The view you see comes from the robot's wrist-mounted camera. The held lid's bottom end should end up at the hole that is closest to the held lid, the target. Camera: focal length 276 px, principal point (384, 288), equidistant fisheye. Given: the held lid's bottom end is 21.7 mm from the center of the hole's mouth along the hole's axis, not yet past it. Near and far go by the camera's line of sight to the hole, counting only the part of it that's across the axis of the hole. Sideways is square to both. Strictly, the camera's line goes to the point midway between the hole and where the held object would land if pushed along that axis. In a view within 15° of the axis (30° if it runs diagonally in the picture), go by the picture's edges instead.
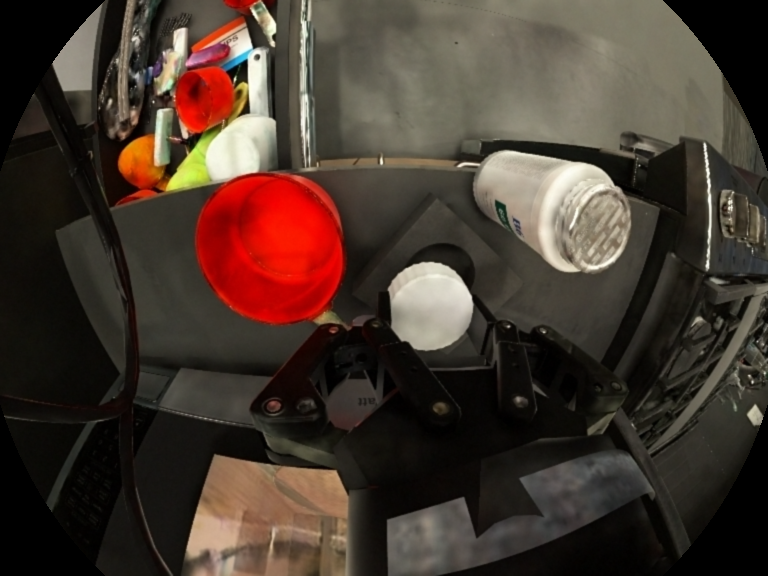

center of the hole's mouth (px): (439, 278)
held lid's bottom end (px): (426, 300)
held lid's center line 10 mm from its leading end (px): (429, 308)
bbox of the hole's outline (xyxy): [402, 243, 475, 309]
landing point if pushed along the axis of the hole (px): (420, 283)
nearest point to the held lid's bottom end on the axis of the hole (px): (447, 294)
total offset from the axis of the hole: 13.4 mm
